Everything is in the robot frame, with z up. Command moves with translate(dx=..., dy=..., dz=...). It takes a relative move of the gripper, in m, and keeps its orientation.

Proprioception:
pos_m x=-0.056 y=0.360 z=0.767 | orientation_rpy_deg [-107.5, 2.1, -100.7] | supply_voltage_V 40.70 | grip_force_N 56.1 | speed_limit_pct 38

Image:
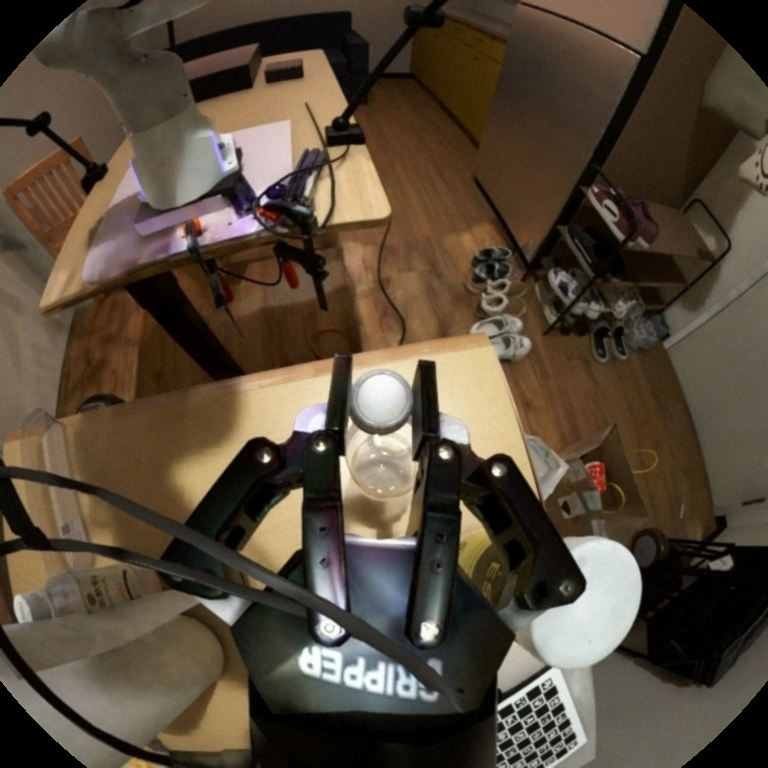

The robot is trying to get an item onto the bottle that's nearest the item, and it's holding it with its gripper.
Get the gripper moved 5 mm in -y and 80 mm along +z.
translate(dx=0.000, dy=-0.005, dz=0.080)
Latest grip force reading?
56.1 N
